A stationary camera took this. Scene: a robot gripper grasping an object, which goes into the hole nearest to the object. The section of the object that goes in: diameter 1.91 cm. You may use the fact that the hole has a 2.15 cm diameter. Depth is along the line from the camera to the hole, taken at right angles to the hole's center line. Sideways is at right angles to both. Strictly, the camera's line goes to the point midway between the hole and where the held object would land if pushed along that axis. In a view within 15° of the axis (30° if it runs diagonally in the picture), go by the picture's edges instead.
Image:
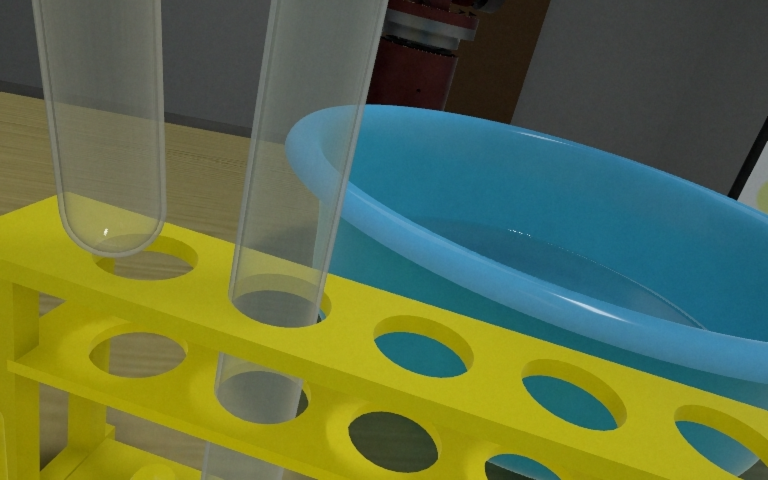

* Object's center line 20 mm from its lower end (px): [111, 162]
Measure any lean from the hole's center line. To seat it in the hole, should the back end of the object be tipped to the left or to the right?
right
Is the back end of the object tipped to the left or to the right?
left
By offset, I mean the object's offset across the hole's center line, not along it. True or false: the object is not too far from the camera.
True
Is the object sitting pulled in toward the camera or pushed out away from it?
Pulled in toward the camera, 3.2 mm.
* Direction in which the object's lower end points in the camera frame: [-0.15, 0.87, 0.47]
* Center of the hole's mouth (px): [146, 255]
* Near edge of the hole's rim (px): [146, 280]
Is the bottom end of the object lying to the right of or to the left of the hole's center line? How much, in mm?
Left, 5.7 mm
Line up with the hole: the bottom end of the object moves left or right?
Right
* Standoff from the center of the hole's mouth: 2.4 mm
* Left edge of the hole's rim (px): [91, 252]
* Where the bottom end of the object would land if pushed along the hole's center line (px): [117, 261]
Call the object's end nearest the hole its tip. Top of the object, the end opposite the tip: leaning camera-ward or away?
Camera-ward
